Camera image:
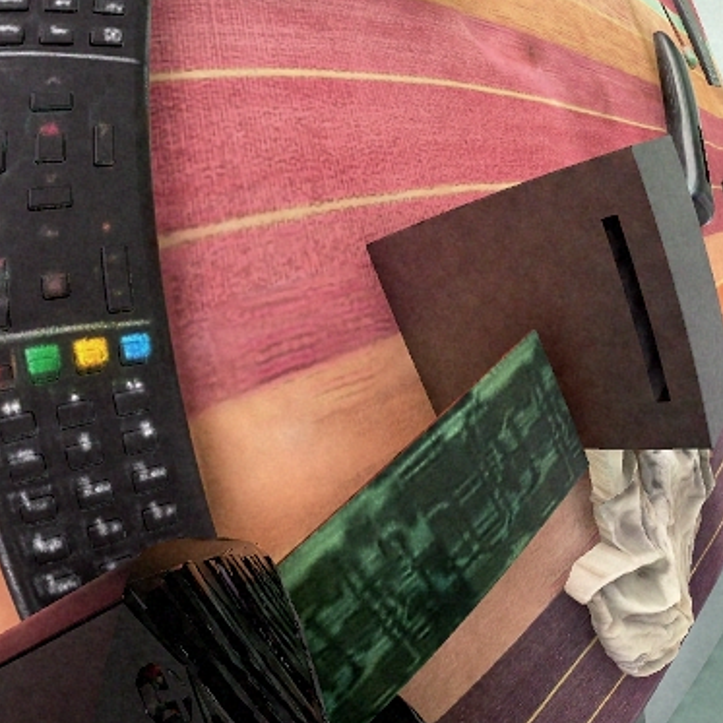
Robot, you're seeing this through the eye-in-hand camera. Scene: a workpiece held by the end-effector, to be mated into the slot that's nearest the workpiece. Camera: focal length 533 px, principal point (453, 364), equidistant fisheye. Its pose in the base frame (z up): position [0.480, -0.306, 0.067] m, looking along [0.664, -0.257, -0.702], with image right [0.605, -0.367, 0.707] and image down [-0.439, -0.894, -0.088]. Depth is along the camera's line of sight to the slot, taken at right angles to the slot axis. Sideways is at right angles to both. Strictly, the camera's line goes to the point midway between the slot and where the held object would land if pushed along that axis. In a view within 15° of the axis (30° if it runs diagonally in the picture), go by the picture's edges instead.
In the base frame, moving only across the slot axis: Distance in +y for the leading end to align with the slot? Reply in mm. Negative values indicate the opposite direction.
17
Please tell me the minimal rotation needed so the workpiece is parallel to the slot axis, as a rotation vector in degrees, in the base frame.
[0, 7, -7]
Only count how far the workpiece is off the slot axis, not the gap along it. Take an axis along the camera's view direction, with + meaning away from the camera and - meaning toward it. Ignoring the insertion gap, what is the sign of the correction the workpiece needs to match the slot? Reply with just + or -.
-
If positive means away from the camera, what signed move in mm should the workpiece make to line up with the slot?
-28 mm
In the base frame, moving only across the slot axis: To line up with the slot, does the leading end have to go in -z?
no
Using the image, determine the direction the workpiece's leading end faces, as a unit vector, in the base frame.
[0.99, 0.12, 0.12]
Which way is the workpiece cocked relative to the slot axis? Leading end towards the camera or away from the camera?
towards
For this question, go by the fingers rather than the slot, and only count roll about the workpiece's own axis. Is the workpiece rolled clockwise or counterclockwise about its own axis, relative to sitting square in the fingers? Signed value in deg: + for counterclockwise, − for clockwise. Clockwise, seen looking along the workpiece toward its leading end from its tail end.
-1.1
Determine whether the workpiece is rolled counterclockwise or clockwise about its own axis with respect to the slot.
clockwise
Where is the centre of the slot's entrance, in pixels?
(639, 313)
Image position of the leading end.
(563, 401)
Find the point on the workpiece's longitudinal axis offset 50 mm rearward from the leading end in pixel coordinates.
(424, 555)
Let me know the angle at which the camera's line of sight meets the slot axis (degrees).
29.7°
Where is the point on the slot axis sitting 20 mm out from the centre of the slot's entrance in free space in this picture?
(603, 353)
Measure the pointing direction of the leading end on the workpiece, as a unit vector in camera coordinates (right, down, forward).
[0.63, -0.55, 0.54]
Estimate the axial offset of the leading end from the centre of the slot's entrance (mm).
5 mm
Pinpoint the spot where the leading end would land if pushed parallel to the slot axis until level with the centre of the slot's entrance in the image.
(573, 390)
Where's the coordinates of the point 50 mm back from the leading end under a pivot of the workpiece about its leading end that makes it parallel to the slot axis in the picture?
(430, 537)
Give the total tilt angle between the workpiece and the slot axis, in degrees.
9.8°
